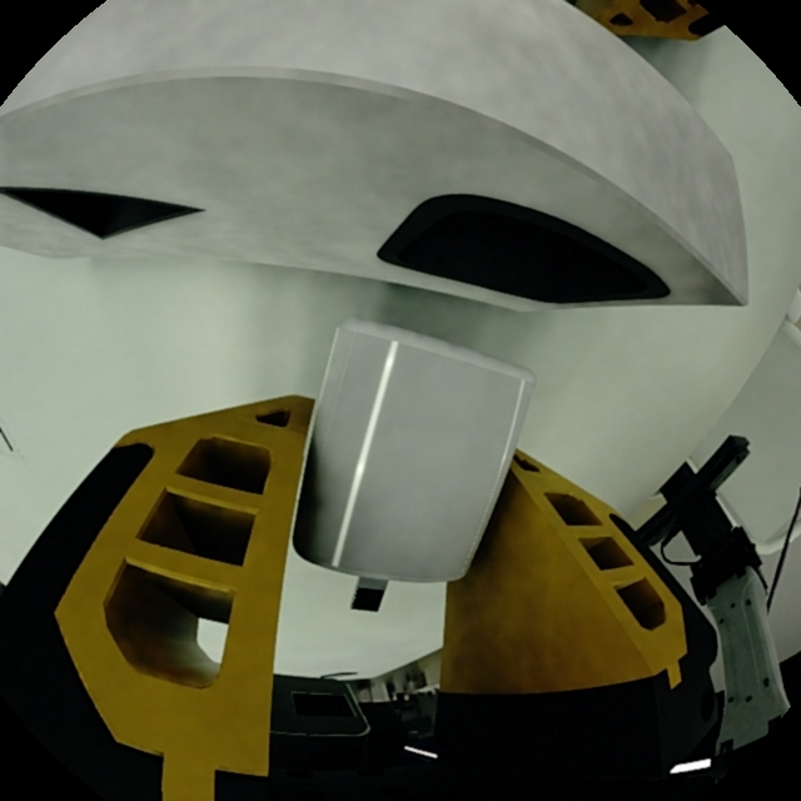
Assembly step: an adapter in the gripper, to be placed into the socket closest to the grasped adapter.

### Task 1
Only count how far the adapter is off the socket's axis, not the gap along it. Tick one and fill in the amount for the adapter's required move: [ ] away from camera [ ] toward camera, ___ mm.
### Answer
Toward camera, 4 mm
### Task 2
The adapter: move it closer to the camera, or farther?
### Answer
Closer
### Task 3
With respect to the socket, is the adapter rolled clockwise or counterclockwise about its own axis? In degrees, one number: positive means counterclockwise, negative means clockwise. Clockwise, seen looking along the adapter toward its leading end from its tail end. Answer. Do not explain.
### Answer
6
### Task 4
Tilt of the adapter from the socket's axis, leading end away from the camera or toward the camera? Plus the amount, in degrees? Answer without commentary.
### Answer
away, 2°
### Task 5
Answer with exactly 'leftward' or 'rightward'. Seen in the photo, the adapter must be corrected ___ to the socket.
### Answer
rightward
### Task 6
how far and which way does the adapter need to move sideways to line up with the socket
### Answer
14 mm right
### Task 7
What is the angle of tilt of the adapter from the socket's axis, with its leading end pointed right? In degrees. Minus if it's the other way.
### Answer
7
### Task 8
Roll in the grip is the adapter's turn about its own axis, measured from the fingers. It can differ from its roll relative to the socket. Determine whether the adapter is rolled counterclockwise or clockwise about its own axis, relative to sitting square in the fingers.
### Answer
counterclockwise
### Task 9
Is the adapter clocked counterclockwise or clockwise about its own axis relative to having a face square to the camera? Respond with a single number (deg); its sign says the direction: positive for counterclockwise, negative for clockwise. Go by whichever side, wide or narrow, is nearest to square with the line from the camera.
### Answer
-15
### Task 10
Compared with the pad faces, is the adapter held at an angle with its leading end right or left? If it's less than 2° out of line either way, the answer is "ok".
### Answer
ok
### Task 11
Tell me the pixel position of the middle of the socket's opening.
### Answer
(519, 268)
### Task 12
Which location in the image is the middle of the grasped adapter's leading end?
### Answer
(432, 341)
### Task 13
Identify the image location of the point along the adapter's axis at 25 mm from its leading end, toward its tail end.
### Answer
(398, 462)
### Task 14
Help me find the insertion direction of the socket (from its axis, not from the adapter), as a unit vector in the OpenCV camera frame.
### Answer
[0.14, -0.98, -0.14]
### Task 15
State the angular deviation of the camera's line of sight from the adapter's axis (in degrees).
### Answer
87°
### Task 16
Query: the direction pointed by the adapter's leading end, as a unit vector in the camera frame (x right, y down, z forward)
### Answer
[0.26, -0.95, -0.14]
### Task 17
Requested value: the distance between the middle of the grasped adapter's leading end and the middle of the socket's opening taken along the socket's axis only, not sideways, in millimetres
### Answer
16 mm
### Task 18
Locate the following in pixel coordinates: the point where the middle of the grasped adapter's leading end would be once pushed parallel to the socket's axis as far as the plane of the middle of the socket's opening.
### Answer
(443, 263)
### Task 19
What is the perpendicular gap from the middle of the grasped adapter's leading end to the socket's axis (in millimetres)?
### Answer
15 mm
